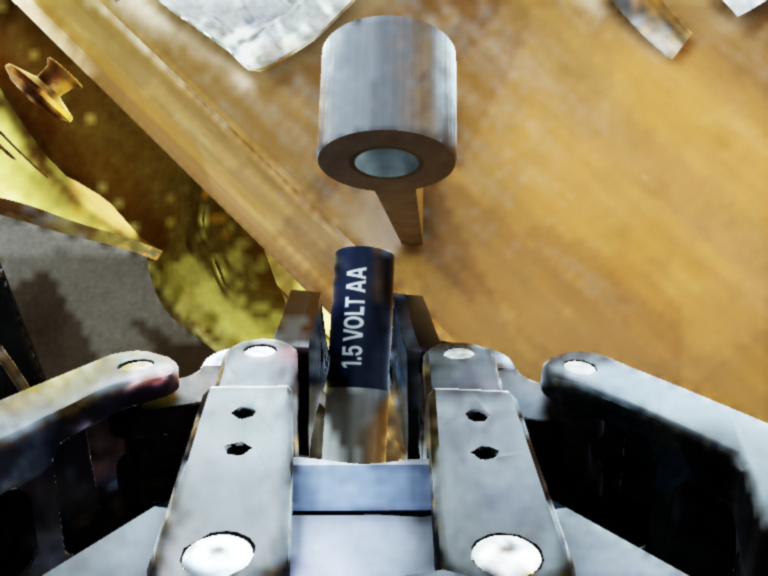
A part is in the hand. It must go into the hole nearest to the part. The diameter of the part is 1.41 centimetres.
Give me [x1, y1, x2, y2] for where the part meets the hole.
[150, 120, 600, 570]
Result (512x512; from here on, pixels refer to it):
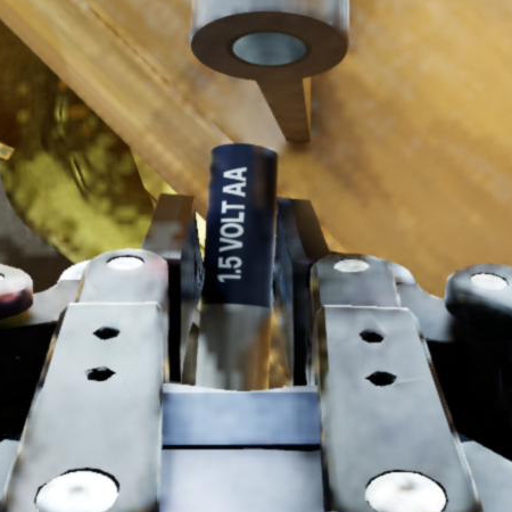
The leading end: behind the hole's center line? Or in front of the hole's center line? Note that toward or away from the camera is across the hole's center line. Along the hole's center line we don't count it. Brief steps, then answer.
Leading end at (244, 151), hole at (269, 49)
Gap along the axis ≈ 22.0 mm
Pushed straight in, it lands at (247, 54)
Its miss has a component of 5.9 px away from the viewer
Scale that way ≈ 2.08 px/mm
Offset = 5.9 / 2.08 = 2.8 mm
Final answer: behind
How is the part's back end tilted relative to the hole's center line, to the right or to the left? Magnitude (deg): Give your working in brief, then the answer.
Leading end at (244, 151)
30 mm back along its center line: (236, 296)
If it were straight, that would be at (240, 295)
The difference has a component of 3.7 px to the left
At about 5.05 px/mm, that's 3.7 / 5.05 = 0.7 mm
Its back end leans asin(0.7 / 30) = 1° that way, so its leading end points to the right
Final answer: 1° left
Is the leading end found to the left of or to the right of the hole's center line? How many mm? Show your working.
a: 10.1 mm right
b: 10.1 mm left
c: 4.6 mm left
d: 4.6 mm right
Leading end at (244, 151), hole at (269, 49)
Gap along the axis ≈ 22.0 mm
Pushed straight in, it lands at (247, 54)
Its miss has a component of 21.5 px to the left
Scale that way ≈ 4.69 px/mm
Offset = 21.5 / 4.69 = 4.6 mm
Final answer: c
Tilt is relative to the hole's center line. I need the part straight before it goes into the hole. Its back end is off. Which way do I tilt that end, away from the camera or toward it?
Toward the camera.
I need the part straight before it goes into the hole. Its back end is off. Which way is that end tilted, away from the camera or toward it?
Away from the camera.
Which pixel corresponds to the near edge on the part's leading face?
(244, 141)
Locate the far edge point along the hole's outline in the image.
(268, 65)
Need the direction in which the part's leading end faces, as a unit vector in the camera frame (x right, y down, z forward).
[0.05, -0.97, 0.23]
